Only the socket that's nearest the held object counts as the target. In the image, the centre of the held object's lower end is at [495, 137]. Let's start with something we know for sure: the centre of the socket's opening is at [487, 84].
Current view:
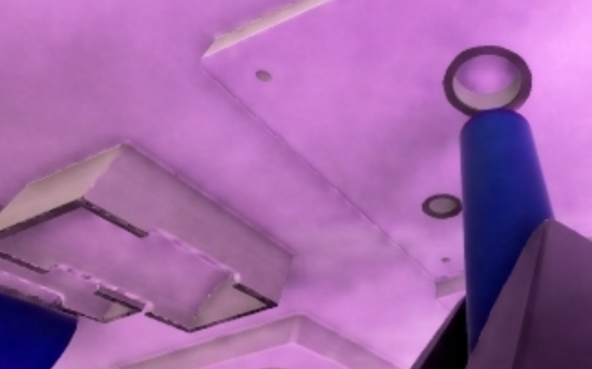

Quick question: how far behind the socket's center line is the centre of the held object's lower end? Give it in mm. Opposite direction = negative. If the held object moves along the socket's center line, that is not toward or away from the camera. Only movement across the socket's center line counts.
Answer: 2
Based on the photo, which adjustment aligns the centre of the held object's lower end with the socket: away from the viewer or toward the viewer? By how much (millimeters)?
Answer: 2 mm toward
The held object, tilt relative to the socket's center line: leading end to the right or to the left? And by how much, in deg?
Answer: 1 deg left
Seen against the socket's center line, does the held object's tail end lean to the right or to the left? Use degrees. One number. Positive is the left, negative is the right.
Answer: -1
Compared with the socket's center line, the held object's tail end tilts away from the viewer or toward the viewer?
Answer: toward
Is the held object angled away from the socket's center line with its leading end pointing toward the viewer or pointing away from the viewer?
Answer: away
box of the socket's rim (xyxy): [452, 55, 522, 111]
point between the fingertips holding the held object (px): [527, 265]
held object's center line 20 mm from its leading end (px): [506, 204]
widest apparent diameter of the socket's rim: 70 px
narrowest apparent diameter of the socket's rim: 56 px
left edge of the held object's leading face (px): [459, 141]
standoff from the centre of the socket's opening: 17 mm
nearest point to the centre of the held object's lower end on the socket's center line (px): [492, 131]
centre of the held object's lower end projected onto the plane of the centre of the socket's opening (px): [490, 90]
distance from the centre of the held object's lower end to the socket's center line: 2 mm
